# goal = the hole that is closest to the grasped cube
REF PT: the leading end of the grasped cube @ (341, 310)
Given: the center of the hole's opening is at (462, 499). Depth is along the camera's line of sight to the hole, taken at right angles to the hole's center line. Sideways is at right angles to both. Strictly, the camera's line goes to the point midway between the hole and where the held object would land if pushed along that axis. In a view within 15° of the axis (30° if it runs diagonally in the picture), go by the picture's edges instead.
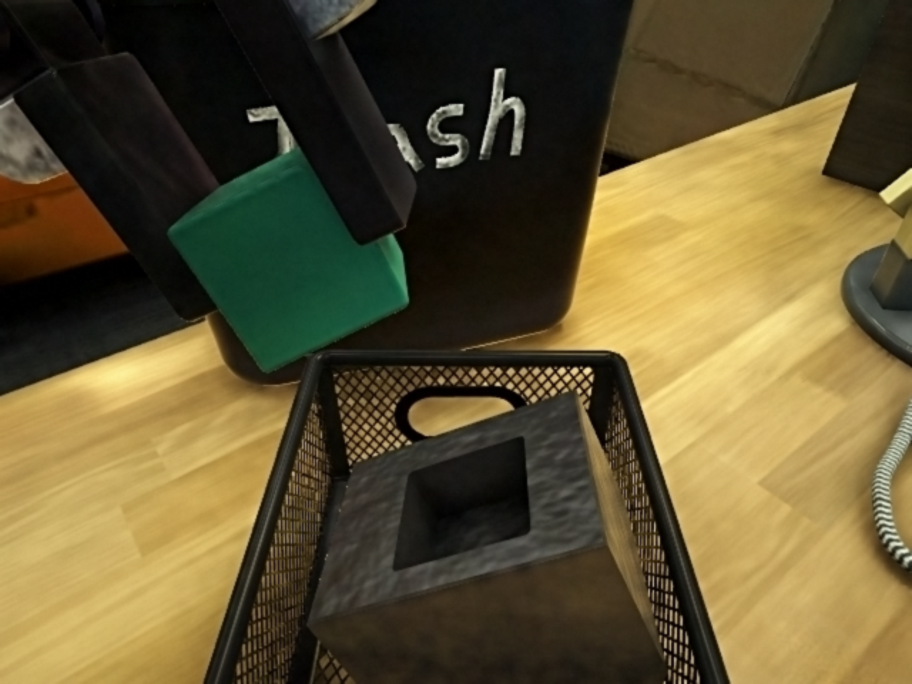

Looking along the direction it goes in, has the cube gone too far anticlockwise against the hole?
Yes

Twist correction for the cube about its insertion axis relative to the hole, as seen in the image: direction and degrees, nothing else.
clockwise 10.2°

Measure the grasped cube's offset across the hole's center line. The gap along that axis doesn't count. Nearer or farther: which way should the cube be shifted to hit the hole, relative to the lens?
Nearer

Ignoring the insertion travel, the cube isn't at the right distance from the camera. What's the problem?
It's too far from the camera.

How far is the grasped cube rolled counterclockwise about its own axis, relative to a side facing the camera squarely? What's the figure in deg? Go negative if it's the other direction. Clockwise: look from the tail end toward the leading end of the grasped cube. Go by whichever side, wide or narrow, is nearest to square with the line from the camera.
-14.1

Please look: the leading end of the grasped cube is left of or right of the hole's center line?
Left

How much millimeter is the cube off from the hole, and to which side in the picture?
1 mm to the left

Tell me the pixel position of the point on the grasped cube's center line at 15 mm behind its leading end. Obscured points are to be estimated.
(294, 233)

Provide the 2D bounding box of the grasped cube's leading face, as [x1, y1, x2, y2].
[263, 255, 411, 377]

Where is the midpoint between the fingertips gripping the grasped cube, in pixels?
(301, 250)

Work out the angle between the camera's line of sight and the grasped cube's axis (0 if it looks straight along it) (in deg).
71.7

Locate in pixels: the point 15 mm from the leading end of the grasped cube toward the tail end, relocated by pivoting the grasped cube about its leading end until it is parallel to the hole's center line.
(294, 233)

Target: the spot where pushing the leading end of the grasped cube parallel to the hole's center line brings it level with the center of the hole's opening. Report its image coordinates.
(451, 492)

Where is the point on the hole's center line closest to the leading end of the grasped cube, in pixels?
(351, 312)
